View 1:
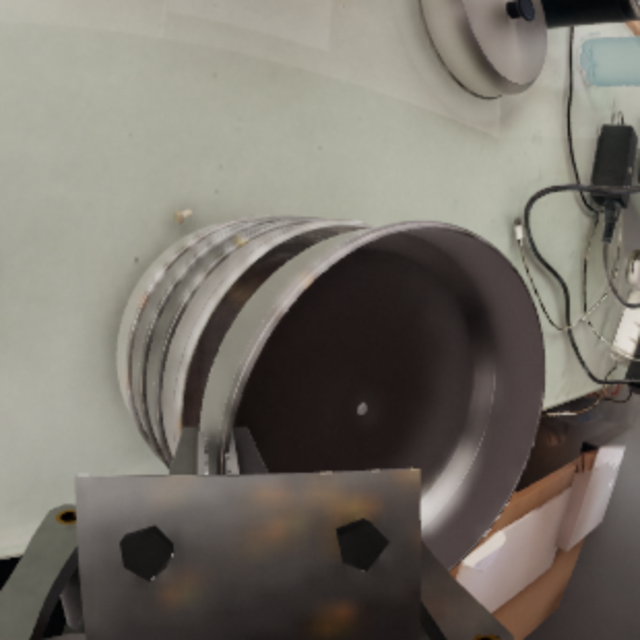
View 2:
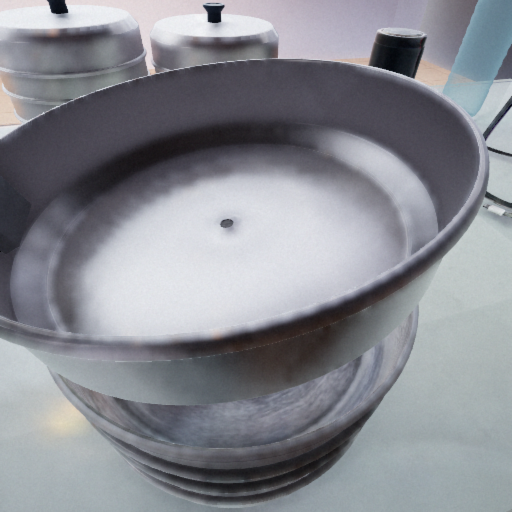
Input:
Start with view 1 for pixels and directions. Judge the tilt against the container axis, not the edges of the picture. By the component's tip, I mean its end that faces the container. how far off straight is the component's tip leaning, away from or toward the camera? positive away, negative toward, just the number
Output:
+7°

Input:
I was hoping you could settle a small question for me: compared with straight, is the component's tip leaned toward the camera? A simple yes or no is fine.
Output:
No

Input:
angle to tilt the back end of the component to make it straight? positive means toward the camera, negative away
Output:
-7°

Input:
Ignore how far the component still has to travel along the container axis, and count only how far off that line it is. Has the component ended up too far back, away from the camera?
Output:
No

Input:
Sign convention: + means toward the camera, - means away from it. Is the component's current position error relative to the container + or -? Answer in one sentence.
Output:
The error is +.

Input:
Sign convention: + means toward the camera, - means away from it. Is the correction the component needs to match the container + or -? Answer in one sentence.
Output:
The correction is -.
